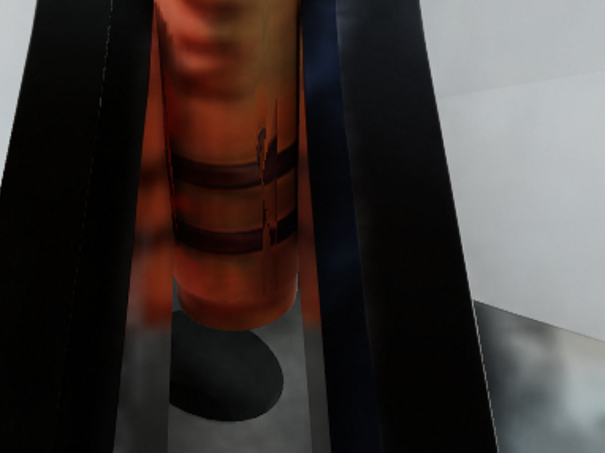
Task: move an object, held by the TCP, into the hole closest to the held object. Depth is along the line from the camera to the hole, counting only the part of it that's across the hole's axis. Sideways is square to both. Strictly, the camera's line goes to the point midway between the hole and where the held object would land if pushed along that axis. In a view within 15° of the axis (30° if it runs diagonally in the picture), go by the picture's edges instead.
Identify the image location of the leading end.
[236, 296]

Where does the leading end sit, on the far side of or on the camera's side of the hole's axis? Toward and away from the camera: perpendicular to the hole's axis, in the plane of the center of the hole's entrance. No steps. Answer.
far side

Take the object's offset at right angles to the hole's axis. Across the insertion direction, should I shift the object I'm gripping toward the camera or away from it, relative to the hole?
I should shift it toward the camera.

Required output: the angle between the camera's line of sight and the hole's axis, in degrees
40.7

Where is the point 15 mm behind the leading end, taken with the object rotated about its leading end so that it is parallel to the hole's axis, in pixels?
[307, 163]

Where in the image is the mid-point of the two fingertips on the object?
[230, 80]

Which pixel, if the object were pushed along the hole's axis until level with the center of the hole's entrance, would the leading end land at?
[211, 343]

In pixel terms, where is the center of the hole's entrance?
[209, 363]

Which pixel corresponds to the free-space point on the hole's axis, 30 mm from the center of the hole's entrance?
[357, 90]

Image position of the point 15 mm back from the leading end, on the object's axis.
[231, 159]

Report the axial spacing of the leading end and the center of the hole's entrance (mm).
6.4

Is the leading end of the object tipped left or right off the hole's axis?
right

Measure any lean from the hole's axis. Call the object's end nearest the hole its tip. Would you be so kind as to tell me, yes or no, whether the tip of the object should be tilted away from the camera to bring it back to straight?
No
